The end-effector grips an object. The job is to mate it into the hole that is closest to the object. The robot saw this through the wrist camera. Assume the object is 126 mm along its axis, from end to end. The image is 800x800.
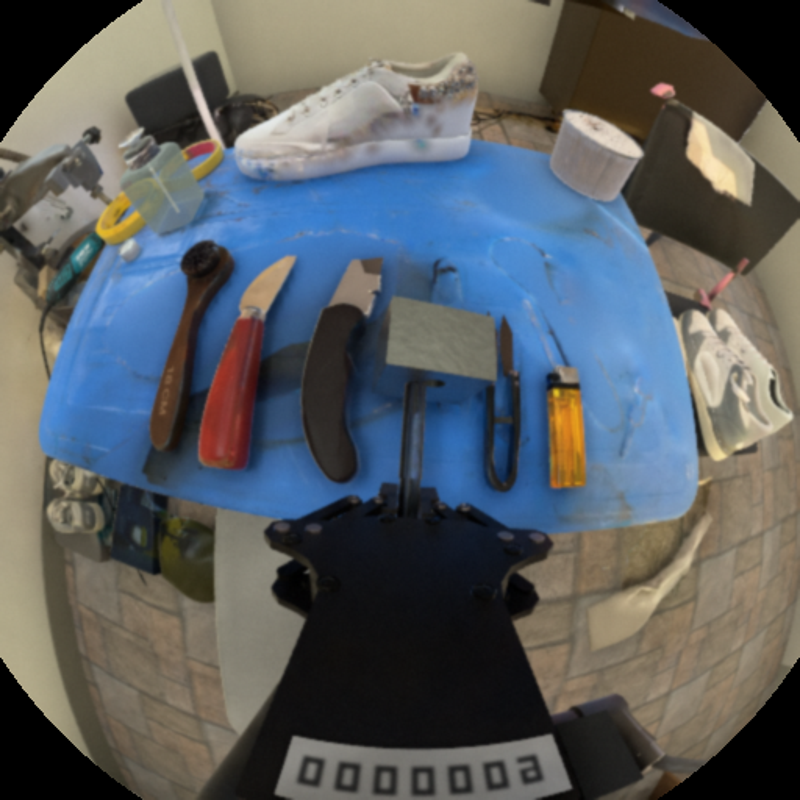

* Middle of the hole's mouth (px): (433, 383)
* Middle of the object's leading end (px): (415, 383)
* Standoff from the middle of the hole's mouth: 1.3 mm
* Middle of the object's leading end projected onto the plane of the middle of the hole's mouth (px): (415, 380)
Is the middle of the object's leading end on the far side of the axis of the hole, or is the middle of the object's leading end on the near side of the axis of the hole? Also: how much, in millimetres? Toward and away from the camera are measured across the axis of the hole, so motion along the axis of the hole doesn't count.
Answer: Unclear from this view: somewhere between 8.0 mm to the near side and 3.0 mm to the far side. I'd look again from closer, or from another side.
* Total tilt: 0°
